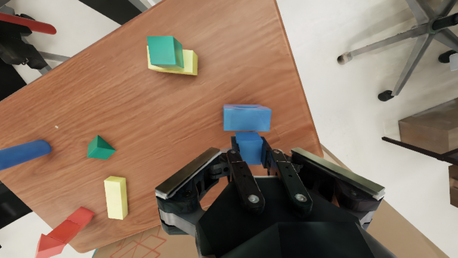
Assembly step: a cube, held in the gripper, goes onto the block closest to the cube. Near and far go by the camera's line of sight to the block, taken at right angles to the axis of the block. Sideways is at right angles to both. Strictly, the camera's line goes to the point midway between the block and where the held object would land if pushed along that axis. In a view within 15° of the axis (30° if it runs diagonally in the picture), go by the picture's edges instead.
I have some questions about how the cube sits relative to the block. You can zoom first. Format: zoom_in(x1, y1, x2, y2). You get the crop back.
zoom_in(170, 100, 290, 220)
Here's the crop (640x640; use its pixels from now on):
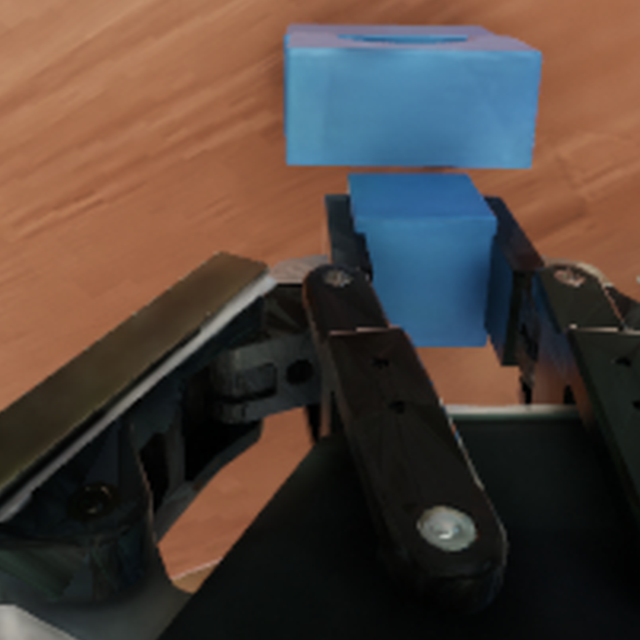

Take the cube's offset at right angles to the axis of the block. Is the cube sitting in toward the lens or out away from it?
out

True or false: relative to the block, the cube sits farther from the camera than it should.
True

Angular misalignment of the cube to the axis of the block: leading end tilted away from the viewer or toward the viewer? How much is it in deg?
toward, 2 degrees

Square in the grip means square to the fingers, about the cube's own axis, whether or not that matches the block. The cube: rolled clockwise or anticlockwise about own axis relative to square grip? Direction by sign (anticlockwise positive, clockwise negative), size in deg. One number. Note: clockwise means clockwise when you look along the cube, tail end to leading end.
+1

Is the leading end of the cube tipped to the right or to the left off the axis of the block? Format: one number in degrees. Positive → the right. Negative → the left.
-1

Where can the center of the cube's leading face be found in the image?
(404, 230)

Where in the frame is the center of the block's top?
(411, 110)

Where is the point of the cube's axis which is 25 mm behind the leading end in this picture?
(421, 277)

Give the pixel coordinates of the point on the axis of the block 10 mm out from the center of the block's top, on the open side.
(416, 119)

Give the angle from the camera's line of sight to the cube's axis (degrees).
25 degrees

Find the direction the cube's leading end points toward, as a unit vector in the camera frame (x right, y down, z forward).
[-0.03, -0.31, 0.95]

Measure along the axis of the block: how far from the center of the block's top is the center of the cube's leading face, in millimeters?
Hard to tell when looking along the axis: probably 2 to 21 mm. A look from the side would settle it.

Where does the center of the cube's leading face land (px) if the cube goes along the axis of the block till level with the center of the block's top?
(402, 222)
